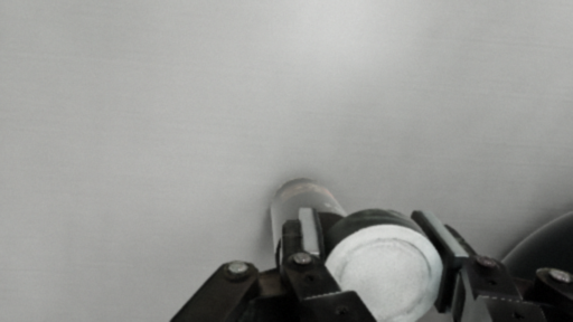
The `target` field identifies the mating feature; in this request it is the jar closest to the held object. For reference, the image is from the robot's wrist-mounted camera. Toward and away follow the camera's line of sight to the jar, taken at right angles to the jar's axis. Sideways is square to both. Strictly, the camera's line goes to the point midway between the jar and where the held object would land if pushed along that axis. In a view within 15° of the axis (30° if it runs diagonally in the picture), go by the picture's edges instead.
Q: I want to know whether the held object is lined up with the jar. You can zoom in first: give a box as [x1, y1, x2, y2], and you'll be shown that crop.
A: [240, 22, 540, 322]
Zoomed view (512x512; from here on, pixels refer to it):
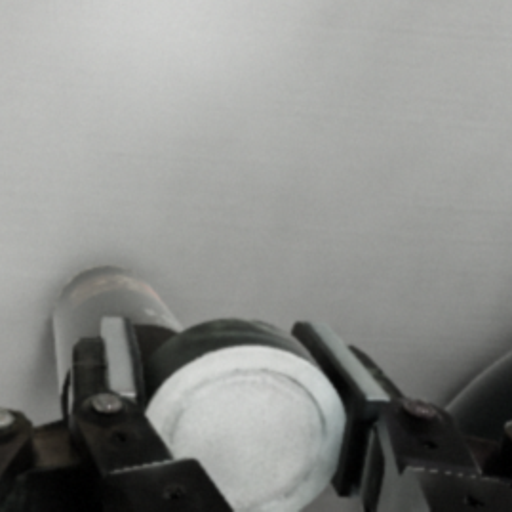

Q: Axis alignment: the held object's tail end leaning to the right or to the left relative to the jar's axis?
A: left

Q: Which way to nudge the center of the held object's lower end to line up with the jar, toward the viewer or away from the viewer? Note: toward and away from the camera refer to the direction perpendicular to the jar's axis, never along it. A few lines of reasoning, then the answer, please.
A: Leading end at (226, 407), jar at (140, 401)
Gap along the axis ≈ 33.2 mm
Pushed straight on, it lands at (191, 359)
Its miss has a component of 12.4 px toward the viewer
Scale that way ≈ 3.77 px/mm
Offset = 12.4 / 3.77 = 3.3 mm
Final answer: away

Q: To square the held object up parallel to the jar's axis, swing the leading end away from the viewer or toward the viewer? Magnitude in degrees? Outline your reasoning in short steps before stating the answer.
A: If it were straight, the held object would be seen about 25° from end-on
It's seen about 35° from end-on
Its tail end leans 35 - 25 = 10° away from the viewer, so its leading end points toward the viewer
Final answer: 10 degrees away

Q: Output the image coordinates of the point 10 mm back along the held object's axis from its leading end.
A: (238, 435)
